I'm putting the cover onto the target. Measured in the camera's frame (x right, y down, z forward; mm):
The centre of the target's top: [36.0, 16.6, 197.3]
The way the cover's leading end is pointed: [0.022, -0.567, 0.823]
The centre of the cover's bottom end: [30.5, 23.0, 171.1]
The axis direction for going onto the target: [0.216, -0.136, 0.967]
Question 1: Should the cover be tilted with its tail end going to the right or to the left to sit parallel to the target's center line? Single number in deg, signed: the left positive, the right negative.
+10
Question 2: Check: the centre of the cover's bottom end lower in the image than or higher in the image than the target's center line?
lower
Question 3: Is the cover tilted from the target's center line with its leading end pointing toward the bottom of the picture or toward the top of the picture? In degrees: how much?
up, 27°
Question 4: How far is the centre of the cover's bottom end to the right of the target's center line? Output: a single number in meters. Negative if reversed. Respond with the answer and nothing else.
0.000
